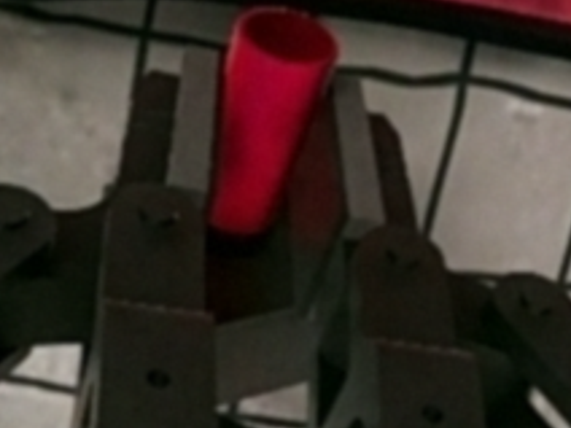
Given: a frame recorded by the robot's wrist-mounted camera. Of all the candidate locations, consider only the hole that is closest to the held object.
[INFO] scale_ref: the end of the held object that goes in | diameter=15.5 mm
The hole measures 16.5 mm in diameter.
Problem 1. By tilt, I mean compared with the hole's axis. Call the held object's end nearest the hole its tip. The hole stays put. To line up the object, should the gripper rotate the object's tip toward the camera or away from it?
Rotate the tip 4.8° away from the camera.
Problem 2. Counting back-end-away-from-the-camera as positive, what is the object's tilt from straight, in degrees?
4.8 degrees
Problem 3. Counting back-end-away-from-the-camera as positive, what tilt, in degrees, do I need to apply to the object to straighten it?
-4.8 degrees
